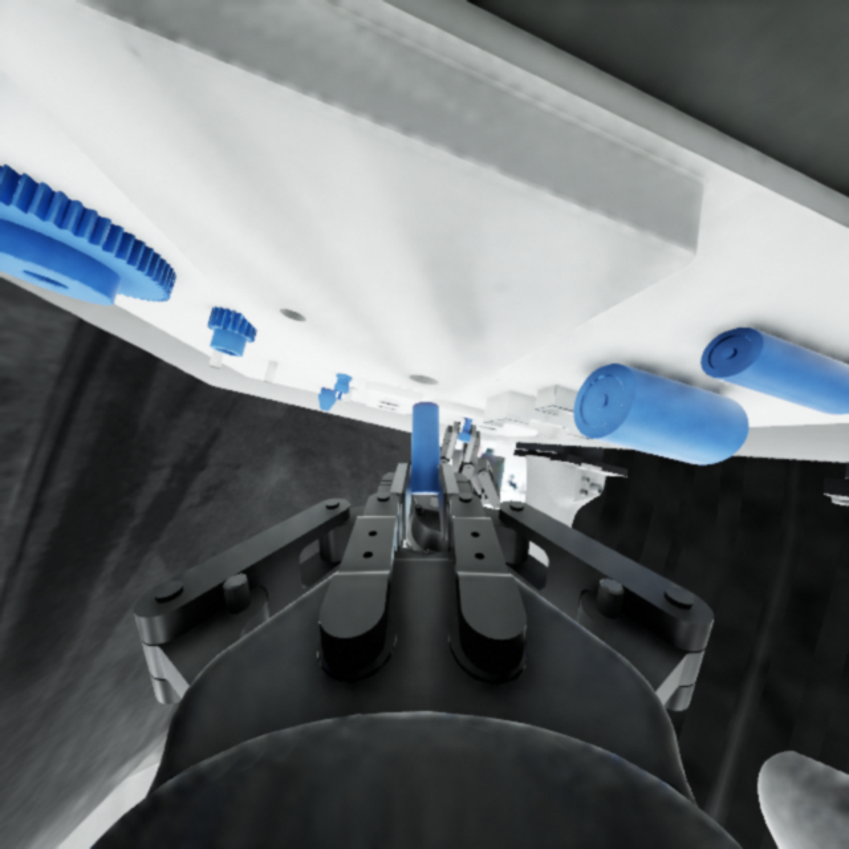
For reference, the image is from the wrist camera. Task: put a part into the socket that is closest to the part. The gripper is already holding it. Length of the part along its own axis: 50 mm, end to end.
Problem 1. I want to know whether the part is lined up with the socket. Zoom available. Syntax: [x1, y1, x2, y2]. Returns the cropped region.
[330, 370, 490, 530]
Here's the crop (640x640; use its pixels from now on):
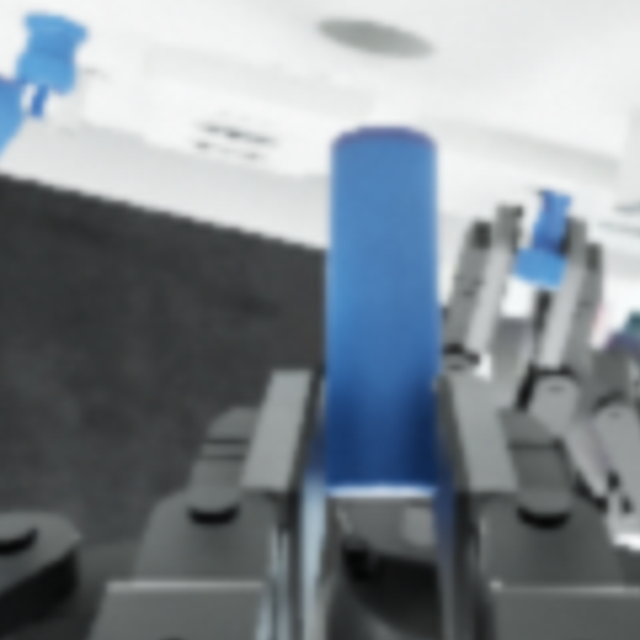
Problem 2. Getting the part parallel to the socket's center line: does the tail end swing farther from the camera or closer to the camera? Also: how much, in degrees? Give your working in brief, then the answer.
If it were straight, the part would be seen about 81° from end-on
It's seen about 69° from end-on
Its tail end leans 81 - 69 = 12° closer to the camera, so its leading end points farther from the camera
Answer: 12° farther
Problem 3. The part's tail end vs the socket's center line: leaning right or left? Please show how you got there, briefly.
Leading end at (383, 144)
50 mm back along its center line: (382, 491)
If it were straight, that would be at (313, 481)
The difference has a component of 66.5 px right
At about 7.24 px/mm, that's 66.5 / 7.24 = 9.2 mm
Its tail end leans asin(9.2 / 50) = 11° that way, so its leading end points left
Answer: Right
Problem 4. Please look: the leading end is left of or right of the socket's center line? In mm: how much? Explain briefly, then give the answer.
Leading end at (383, 144), socket at (376, 39)
Gap along the axis ≈ 12.1 mm
Pushed straight in, it lands at (399, 65)
Its miss has a component of 28.0 px right
Scale that way ≈ 7.02 px/mm
Offset = 28.0 / 7.02 = 4.0 mm
Answer: 4.0 mm right
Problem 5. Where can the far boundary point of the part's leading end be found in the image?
(381, 162)
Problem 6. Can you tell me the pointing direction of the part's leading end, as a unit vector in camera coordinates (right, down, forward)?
[0.00, -0.95, 0.30]
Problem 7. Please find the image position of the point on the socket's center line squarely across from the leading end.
(358, 124)
